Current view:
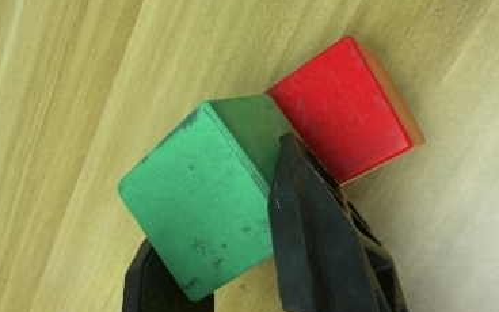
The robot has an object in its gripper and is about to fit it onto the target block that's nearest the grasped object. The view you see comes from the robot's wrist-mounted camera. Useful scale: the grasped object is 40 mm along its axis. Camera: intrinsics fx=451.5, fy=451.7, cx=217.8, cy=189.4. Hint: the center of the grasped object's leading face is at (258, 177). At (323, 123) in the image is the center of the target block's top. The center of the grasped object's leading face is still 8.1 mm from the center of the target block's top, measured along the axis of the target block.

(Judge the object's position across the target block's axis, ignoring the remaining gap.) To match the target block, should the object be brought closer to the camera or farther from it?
Closer

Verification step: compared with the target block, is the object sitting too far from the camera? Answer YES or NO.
YES

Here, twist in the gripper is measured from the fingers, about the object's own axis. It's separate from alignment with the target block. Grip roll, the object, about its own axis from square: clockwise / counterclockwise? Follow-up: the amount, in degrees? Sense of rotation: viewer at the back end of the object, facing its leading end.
Counterclockwise, 7 degrees

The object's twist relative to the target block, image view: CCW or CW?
CCW

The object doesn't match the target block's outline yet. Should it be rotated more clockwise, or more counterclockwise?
It should be rotated more clockwise.

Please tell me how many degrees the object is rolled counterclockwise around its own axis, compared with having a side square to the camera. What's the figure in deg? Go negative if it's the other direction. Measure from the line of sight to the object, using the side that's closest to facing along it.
+9

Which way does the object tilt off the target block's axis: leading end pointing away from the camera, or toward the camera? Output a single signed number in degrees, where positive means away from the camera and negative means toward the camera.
0

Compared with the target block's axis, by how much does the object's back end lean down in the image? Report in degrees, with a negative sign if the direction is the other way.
+6
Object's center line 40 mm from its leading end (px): (196, 209)
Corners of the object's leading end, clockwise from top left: (186, 162), (268, 90), (344, 195), (250, 255)
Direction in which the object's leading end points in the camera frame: [0.48, -0.23, 0.85]
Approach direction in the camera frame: [0.50, -0.13, 0.86]
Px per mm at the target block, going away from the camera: 3.1
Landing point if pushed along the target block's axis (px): (268, 175)
